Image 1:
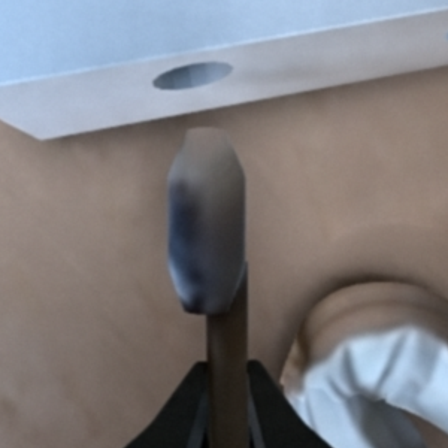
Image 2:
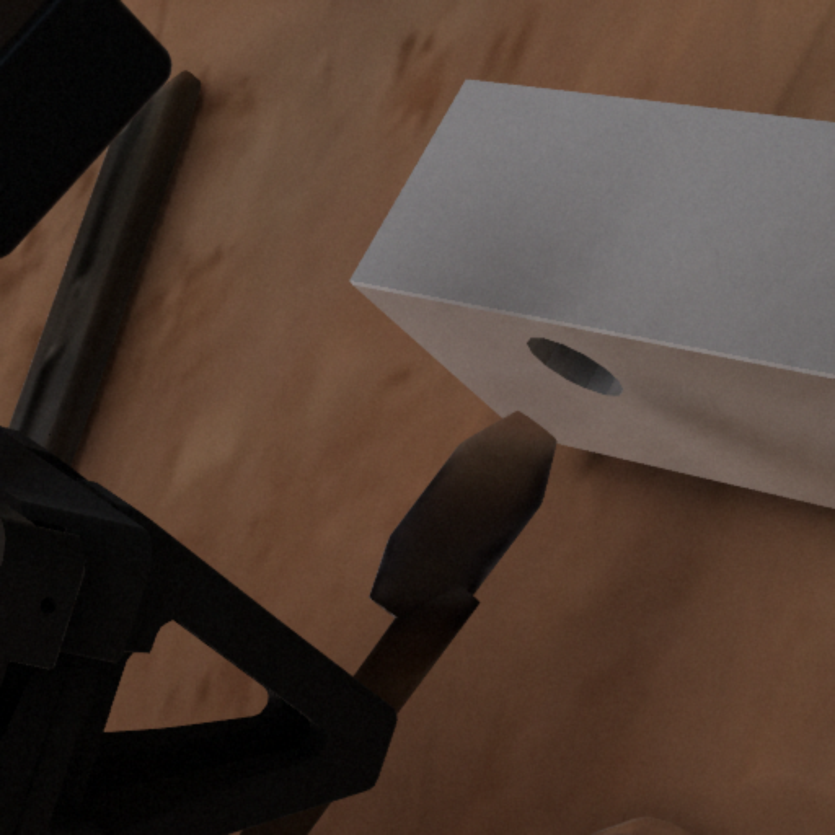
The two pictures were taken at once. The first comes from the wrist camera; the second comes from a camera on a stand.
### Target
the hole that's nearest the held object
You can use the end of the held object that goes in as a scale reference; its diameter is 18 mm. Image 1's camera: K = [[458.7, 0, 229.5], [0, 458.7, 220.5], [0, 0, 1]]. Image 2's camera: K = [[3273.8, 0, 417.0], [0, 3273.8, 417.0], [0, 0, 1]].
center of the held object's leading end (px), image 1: x=206, y=130
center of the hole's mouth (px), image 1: x=193, y=76
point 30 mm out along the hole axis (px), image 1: x=219, y=203
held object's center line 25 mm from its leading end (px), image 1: x=207, y=239
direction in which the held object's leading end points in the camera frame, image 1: [-0.01, -1.00, -0.02]
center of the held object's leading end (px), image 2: x=536, y=425
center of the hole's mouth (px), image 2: x=575, y=366
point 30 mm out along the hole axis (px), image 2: x=493, y=513
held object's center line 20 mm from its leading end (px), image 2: x=468, y=518
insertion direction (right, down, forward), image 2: [0.48, -0.84, 0.24]
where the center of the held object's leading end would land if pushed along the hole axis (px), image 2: x=571, y=362
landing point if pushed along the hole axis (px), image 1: x=194, y=74

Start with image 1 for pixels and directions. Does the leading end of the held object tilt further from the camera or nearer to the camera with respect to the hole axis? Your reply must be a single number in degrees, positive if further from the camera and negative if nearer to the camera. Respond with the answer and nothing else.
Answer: +1

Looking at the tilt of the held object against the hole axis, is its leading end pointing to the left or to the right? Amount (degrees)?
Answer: 11° right

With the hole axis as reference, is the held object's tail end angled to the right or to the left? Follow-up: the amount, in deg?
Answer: 11° left

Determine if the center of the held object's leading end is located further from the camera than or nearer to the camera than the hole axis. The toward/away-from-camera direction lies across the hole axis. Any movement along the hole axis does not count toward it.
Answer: nearer

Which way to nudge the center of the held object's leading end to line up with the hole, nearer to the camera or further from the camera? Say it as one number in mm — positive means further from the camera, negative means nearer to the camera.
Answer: +1.5
